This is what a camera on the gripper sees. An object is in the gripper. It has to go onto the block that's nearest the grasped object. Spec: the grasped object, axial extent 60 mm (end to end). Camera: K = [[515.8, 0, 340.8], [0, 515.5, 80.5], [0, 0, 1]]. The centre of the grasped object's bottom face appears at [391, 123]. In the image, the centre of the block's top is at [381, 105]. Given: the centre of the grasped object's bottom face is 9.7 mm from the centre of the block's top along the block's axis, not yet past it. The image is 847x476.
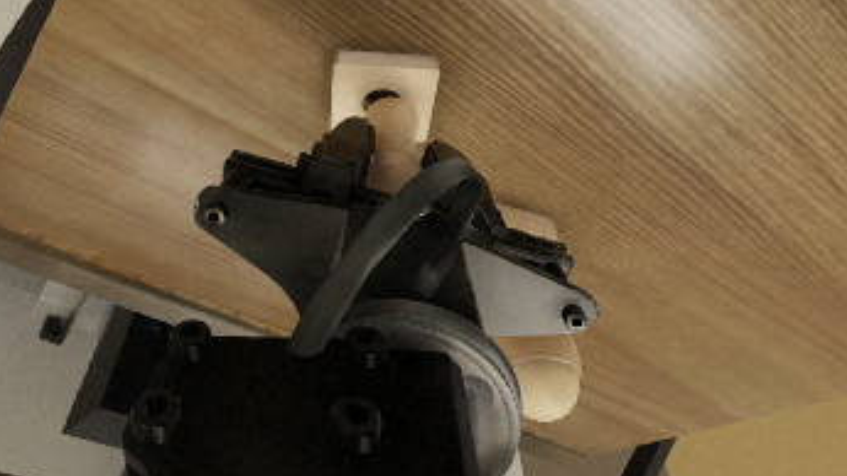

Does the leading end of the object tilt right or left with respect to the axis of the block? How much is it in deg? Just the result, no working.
1° right

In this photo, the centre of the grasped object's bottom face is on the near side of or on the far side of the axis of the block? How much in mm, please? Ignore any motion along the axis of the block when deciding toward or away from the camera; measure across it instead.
2.1 mm to the far side

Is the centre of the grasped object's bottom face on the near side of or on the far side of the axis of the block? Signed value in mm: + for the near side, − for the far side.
-2.1

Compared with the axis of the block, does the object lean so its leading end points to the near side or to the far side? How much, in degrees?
24° to the far side

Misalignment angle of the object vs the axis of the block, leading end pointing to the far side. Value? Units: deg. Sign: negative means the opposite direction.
24

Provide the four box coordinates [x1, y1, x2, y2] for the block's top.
[330, 63, 440, 142]

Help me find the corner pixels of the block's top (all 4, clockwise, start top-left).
[332, 63], [440, 69], [426, 142], [330, 136]

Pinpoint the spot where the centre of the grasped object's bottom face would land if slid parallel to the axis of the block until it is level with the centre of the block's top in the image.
[390, 108]
